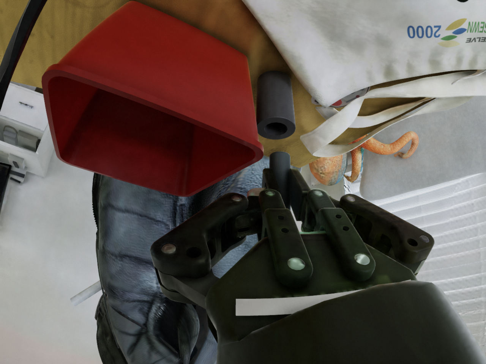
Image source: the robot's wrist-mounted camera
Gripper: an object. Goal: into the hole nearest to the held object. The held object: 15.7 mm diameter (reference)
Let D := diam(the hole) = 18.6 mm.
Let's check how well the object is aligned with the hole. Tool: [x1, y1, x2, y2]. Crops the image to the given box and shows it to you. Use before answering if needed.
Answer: [230, 90, 340, 200]
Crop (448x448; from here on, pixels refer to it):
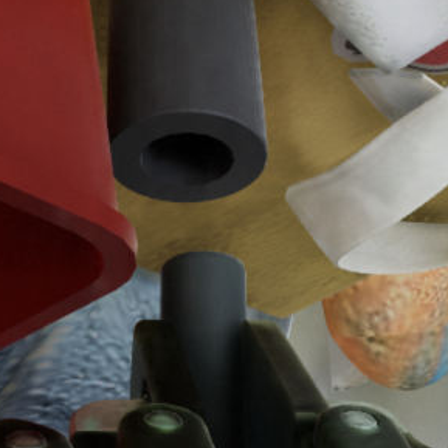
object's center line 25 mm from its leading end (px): [203, 393]
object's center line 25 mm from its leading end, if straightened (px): [205, 387]
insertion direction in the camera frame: [0.05, -0.93, 0.37]
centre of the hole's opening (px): [186, 160]
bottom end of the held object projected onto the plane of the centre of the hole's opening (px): [199, 160]
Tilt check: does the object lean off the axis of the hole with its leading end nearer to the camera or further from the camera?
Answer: nearer
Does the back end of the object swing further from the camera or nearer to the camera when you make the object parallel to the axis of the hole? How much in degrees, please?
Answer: nearer, 8°
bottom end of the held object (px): [203, 263]
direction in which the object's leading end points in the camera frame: [0.04, -0.97, 0.24]
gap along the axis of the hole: 23 mm
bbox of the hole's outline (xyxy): [139, 132, 234, 186]
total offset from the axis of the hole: 3 mm
